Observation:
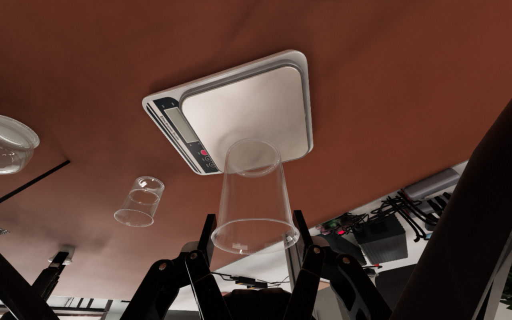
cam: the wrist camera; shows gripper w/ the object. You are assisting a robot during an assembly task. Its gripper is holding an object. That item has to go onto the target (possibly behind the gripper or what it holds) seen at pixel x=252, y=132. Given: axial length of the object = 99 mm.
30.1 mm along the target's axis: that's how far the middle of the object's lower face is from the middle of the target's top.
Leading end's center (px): x=253, y=157
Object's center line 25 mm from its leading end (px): x=253, y=173
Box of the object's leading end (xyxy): [226, 136, 279, 175]
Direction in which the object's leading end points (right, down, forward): [-0.03, -0.71, 0.71]
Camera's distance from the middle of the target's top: 23.3 cm
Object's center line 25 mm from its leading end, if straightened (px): x=254, y=173
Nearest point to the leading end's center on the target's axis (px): x=253, y=147
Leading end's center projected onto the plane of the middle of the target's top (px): x=252, y=142
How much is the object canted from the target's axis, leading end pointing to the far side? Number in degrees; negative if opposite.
-0.7
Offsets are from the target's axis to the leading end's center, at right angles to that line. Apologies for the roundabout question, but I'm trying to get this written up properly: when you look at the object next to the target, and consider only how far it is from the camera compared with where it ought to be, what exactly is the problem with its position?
It's too far from the camera
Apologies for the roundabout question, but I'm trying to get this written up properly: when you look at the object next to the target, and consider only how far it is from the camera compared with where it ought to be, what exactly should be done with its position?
Move it closer to the camera
